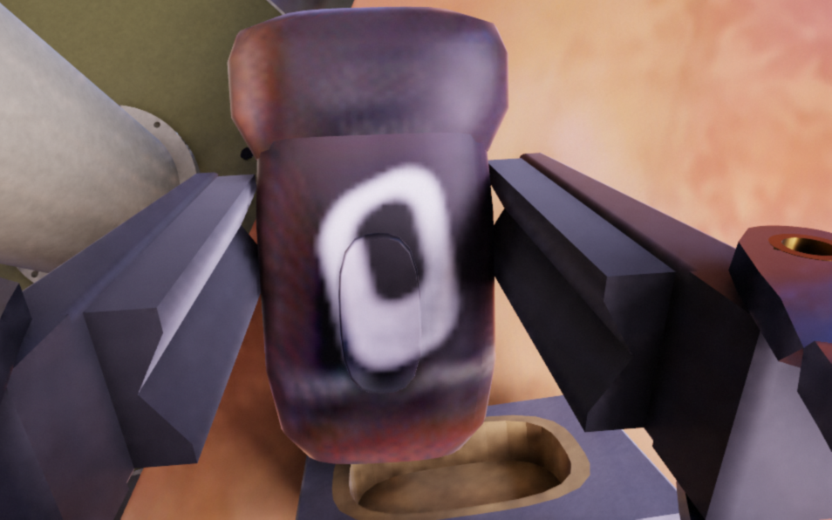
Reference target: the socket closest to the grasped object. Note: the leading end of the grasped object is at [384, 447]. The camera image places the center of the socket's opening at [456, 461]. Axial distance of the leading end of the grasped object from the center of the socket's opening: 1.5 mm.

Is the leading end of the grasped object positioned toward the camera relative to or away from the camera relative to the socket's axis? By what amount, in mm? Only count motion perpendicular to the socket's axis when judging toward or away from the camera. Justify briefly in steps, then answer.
Leading end at [384, 447], socket at [456, 461]
Gap along the axis ≈ 1.5 mm
Pushed straight in, it lands at [385, 453]
Its miss has a component of 16.8 px away from the camera
Scale that way ≈ 2.99 px/mm
Offset = 16.8 / 2.99 = 5.6 mm
Answer: 5.6 mm away
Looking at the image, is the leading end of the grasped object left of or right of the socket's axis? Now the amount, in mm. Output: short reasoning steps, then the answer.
Leading end at [384, 447], socket at [456, 461]
Gap along the axis ≈ 1.5 mm
Pushed straight in, it lands at [385, 453]
Its miss has a component of 69.0 px left
Scale that way ≈ 4.68 px/mm
Offset = 69.0 / 4.68 = 14.7 mm
Answer: 14.7 mm left
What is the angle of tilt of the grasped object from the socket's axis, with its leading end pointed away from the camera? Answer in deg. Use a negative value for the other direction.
-6
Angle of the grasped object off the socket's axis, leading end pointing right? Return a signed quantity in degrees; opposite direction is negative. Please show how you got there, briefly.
Leading end at [384, 447]
50 mm back along its center line: [375, 219]
If it were straight, that would be at [352, 223]
The difference has a component of 21.6 px right
At about 4.91 px/mm, that's 21.6 / 4.91 = 4.4 mm
Its rear end leans asin(4.4 / 50) = 5° that way, so its leading end points left
Answer: -5
